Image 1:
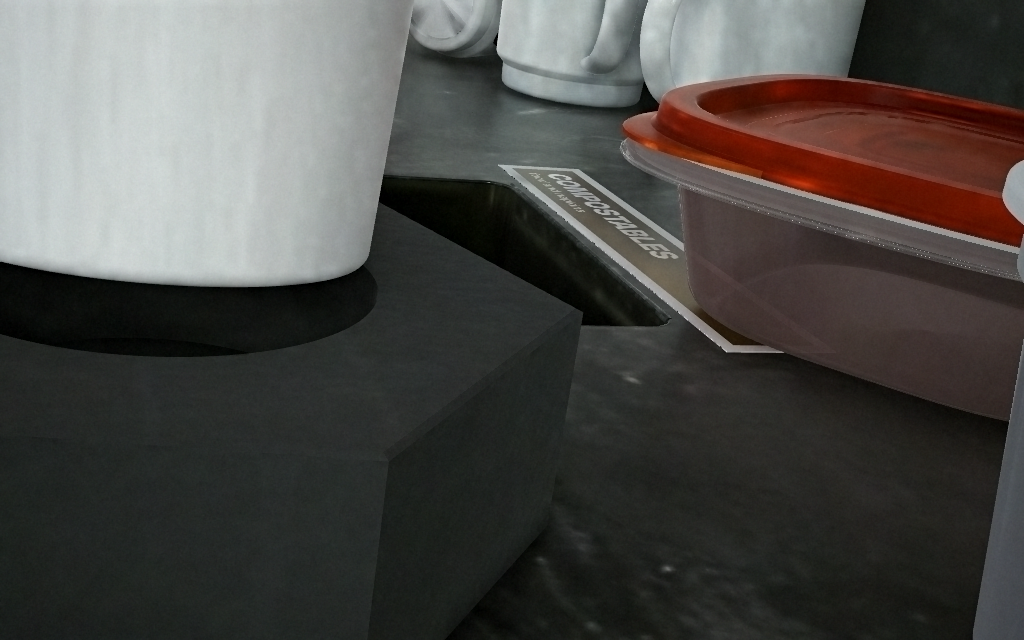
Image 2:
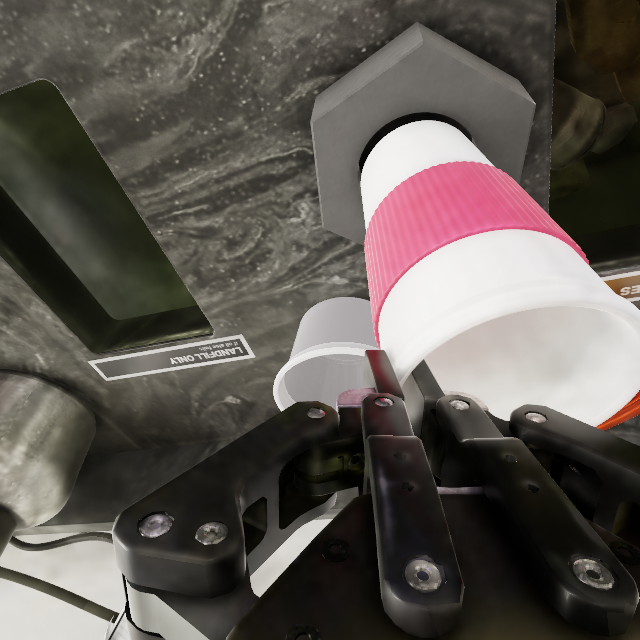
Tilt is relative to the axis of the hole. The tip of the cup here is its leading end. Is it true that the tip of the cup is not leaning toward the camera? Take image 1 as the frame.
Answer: No

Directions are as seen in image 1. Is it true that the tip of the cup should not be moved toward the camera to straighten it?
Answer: Yes

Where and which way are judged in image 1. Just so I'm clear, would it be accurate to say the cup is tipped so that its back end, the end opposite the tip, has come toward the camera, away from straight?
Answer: No
